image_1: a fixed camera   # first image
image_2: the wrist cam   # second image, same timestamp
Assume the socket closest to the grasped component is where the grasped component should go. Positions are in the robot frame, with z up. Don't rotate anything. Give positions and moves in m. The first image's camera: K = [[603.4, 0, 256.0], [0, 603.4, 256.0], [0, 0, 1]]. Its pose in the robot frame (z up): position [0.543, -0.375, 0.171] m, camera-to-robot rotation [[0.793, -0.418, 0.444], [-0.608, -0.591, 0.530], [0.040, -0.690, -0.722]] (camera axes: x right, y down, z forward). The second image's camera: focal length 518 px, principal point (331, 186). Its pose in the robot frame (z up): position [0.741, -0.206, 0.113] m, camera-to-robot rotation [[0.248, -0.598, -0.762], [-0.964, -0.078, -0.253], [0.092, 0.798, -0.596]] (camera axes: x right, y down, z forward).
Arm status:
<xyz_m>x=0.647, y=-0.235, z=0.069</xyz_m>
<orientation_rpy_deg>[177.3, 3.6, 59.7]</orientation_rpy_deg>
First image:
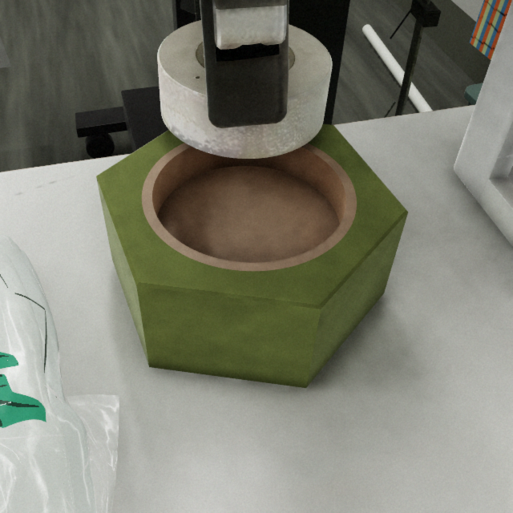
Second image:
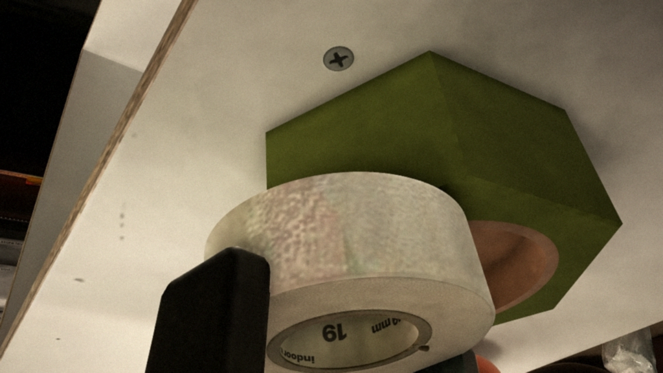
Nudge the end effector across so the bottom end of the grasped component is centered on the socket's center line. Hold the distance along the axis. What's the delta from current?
x=-0.021, y=-0.032, z=0.000
